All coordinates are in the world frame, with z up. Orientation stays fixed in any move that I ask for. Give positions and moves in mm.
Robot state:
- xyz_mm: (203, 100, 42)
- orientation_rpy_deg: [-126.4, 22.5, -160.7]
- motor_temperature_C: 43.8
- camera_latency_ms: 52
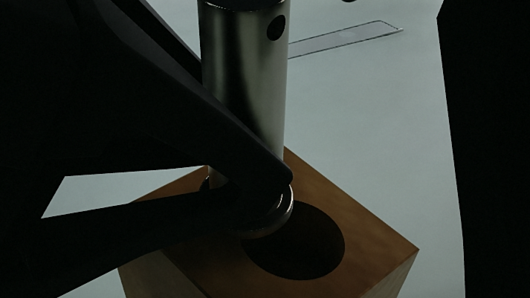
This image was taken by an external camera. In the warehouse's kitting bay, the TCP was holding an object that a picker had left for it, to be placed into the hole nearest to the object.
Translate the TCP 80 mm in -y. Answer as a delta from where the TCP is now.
(0, -80, 0)

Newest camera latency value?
52 ms
